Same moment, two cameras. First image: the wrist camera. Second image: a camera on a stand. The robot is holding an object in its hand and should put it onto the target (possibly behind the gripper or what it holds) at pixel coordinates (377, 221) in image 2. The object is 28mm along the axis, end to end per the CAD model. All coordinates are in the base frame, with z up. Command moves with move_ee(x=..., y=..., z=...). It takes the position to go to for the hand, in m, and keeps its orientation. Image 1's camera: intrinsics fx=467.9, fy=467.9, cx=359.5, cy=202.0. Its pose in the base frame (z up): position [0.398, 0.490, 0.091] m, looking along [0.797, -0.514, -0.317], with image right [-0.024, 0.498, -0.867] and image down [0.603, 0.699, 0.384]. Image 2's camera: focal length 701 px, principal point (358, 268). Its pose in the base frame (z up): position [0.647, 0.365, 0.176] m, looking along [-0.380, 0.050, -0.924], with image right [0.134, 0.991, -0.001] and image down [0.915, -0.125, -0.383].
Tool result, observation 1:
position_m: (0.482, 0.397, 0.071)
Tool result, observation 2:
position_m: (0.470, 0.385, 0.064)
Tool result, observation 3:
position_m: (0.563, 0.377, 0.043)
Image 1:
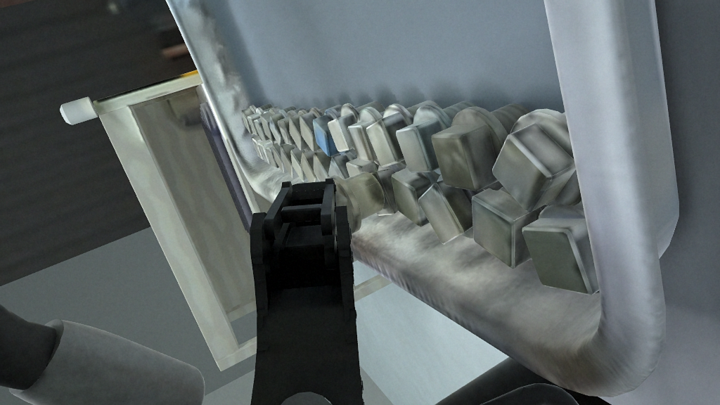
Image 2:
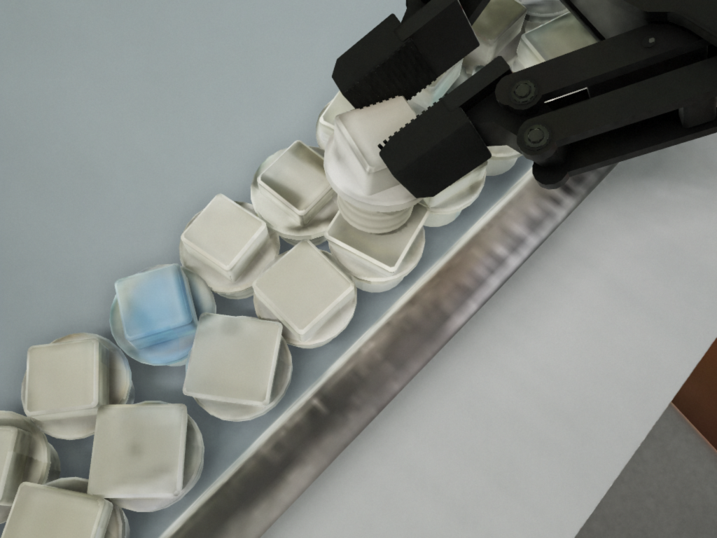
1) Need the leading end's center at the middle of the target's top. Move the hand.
move_ee(x=0.567, y=0.377, z=0.041)
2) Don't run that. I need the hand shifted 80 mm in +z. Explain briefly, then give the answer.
Now at (0.563, 0.377, 0.043)
Move by (0.000, 0.000, 0.080)
x: 0.563 + 0.000 = 0.563
y: 0.377 + 0.000 = 0.377
z: 0.043 + 0.080 = 0.123
=> move_ee(x=0.563, y=0.377, z=0.123)
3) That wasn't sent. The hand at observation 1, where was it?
(0.482, 0.397, 0.071)
